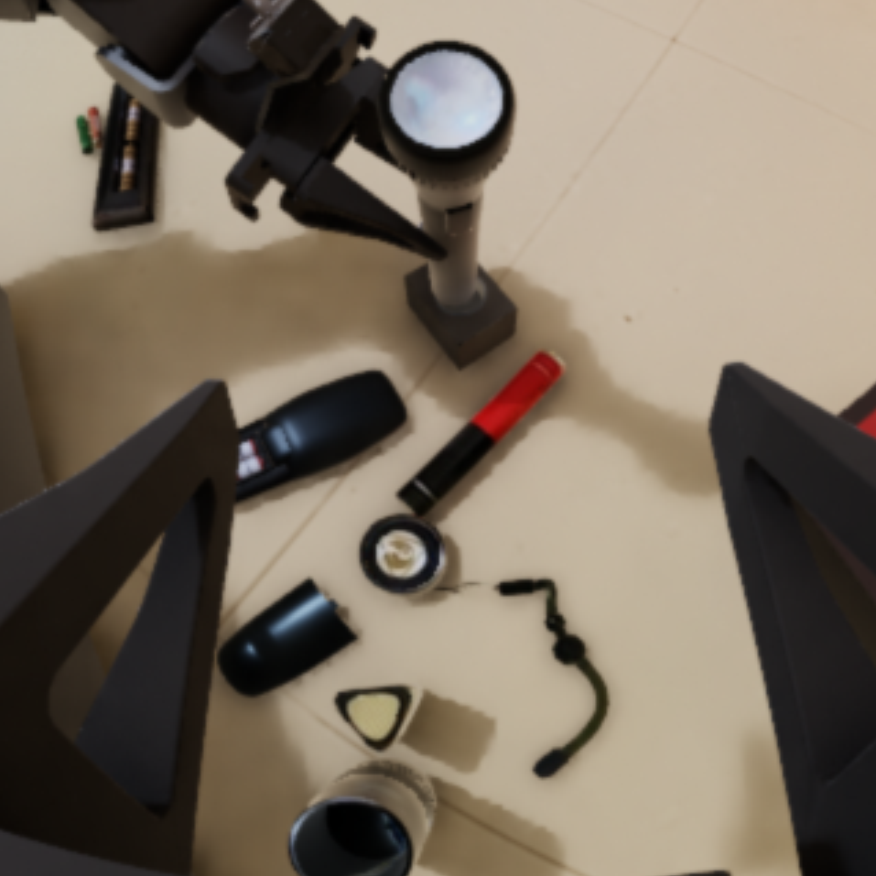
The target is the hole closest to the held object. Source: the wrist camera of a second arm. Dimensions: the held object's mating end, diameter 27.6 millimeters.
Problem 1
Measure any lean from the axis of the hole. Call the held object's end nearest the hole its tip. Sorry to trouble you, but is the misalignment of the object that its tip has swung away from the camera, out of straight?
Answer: Yes
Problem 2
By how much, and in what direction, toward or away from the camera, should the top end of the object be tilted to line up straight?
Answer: 15° away from the camera
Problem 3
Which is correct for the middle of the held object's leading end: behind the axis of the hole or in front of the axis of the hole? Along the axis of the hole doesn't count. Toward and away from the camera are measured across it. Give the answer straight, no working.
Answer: Behind
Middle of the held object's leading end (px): (453, 285)
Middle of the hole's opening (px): (460, 292)
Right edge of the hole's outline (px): (483, 292)
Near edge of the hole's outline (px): (460, 313)
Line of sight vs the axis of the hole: 29°
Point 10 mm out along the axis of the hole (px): (460, 285)
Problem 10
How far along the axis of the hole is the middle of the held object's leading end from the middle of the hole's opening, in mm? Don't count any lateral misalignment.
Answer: Hard to tell from this far: probably 0 to 44 mm. A closer look would help.
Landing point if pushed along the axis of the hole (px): (453, 288)
